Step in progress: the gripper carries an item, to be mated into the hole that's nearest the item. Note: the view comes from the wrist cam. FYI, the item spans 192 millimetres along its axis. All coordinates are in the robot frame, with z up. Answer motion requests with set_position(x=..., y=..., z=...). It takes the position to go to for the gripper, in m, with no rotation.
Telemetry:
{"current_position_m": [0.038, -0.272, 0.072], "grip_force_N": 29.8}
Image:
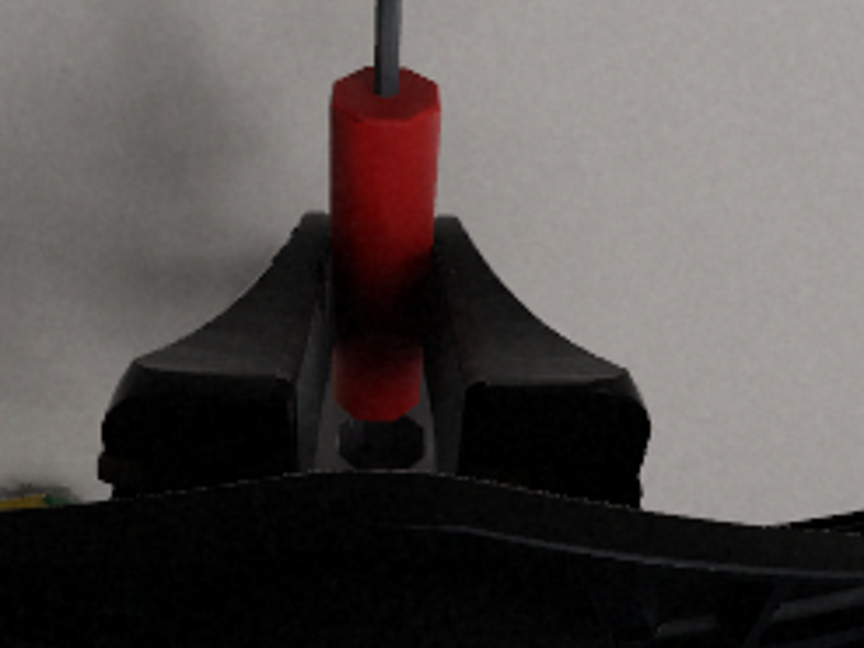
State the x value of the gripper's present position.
0.038 m
